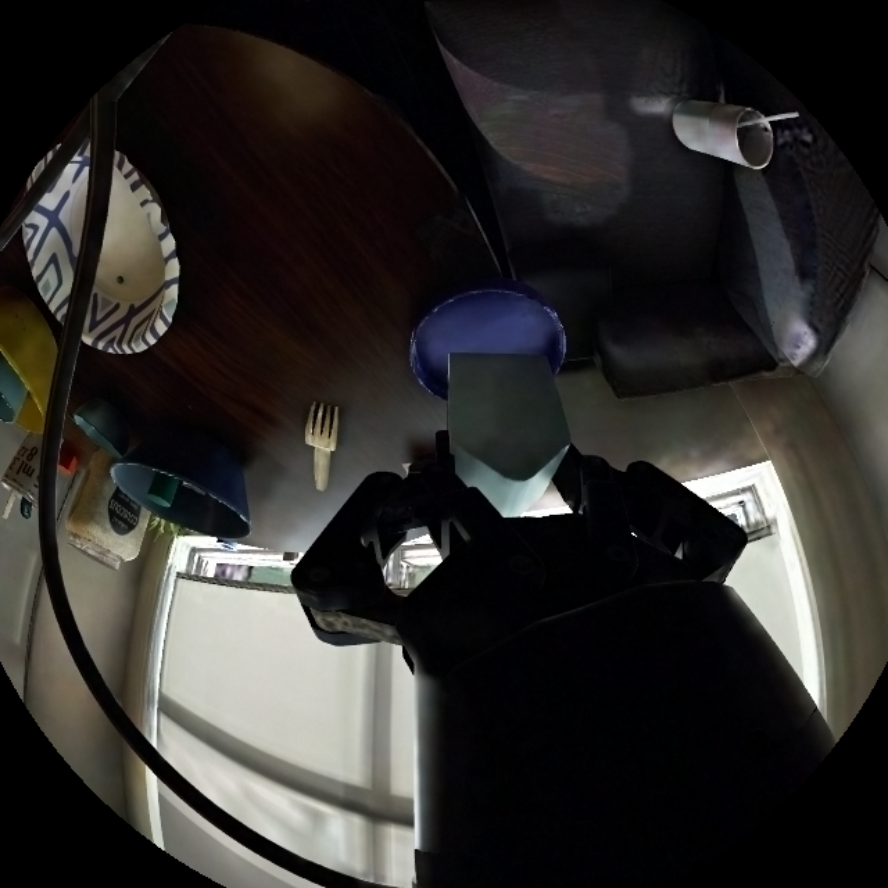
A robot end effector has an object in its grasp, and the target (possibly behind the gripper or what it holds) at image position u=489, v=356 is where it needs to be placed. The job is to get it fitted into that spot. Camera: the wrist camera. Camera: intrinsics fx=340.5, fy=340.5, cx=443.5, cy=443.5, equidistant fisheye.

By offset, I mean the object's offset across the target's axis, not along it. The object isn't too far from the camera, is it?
Yes, it is.
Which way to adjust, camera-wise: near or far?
Near.
